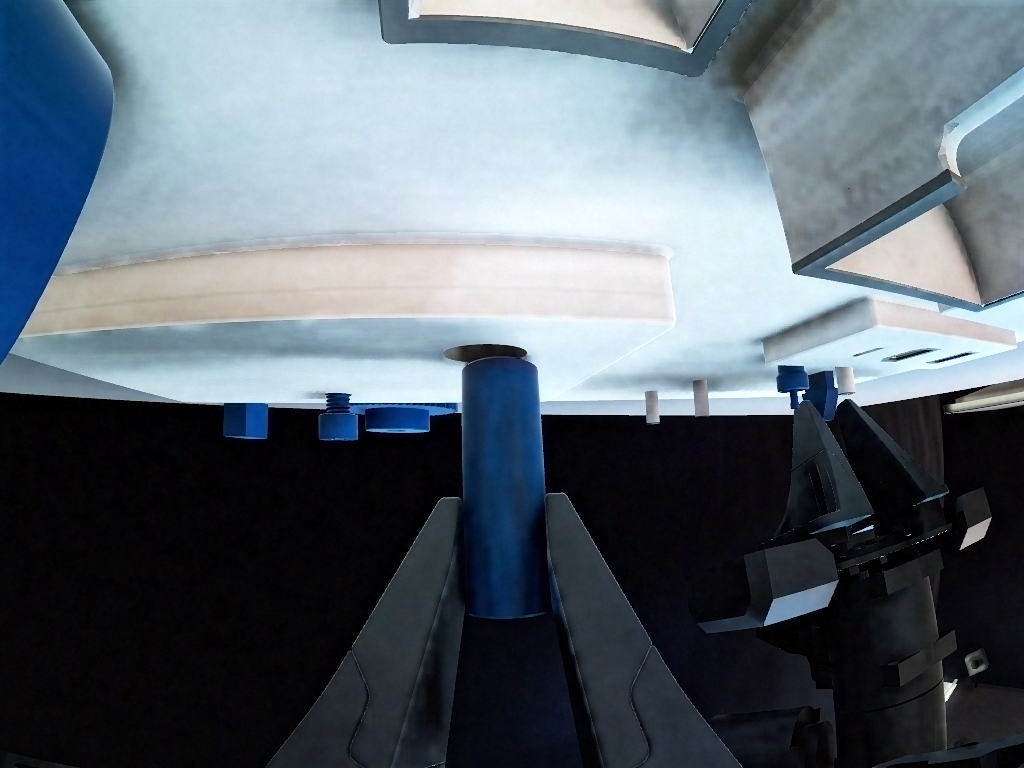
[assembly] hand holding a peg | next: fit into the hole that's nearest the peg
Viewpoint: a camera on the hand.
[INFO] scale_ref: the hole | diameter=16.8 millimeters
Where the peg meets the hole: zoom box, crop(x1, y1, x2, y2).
crop(350, 260, 720, 630)
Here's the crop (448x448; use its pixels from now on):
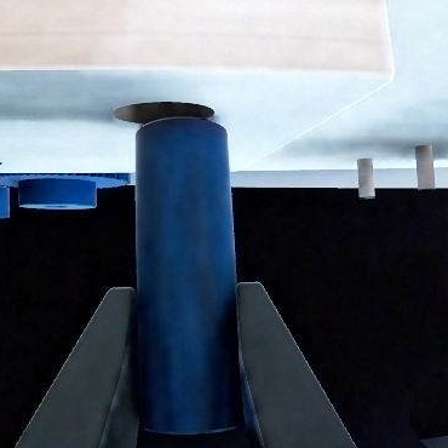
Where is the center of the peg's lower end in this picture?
[181, 133]
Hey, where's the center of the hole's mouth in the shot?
[163, 114]
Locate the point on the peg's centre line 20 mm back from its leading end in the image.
[184, 247]
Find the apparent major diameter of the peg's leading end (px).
92
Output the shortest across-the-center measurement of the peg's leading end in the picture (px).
34
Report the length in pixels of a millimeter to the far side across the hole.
1.3
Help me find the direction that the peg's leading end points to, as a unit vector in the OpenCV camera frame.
[-0.04, -0.94, 0.34]
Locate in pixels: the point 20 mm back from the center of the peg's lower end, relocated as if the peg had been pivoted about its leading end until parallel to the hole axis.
[184, 249]
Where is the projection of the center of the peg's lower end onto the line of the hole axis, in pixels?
[163, 128]
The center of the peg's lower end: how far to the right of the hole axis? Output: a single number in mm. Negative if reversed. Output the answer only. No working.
3
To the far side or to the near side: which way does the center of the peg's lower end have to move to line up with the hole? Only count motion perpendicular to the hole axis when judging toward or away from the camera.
near side
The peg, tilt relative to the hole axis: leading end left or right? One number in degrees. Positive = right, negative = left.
0
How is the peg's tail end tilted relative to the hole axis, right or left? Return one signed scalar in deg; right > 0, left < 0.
0
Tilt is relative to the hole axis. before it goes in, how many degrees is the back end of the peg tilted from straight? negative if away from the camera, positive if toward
+11°
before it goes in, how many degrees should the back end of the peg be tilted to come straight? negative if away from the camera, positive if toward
-11°
